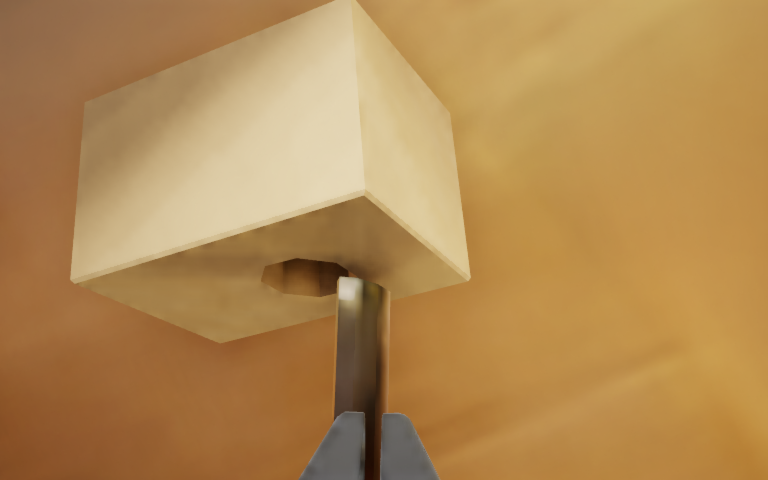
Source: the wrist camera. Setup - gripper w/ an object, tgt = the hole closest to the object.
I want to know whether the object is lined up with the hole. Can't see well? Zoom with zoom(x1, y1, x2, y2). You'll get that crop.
zoom(200, 110, 570, 480)
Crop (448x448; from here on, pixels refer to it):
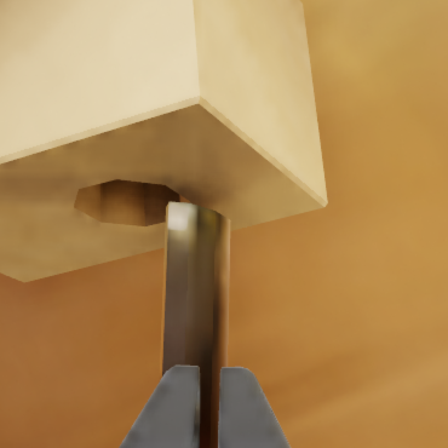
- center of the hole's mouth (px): (132, 204)
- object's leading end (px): (198, 208)
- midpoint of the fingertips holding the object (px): (210, 410)
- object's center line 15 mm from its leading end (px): (194, 338)
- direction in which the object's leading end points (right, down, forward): [0.02, -0.95, 0.32]
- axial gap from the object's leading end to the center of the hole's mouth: 1.9 mm
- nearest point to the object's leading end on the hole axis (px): (132, 219)
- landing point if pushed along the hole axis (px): (197, 193)
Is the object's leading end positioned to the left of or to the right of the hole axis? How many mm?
right, 7.7 mm
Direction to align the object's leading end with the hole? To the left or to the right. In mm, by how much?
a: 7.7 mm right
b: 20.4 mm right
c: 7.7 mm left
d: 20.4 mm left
c
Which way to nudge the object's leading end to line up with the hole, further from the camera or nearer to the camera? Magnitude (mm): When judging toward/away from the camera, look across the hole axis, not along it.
further, 2.1 mm
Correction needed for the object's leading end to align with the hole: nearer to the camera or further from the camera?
further
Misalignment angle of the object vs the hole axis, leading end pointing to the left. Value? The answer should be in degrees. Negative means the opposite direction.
-5
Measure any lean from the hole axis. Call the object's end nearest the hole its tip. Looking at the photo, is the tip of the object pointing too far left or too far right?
It's pointing too far right.
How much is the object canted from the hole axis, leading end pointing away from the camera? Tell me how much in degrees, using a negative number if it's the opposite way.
-7
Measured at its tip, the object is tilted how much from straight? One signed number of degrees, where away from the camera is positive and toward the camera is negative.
-7°
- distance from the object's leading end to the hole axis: 8.0 mm
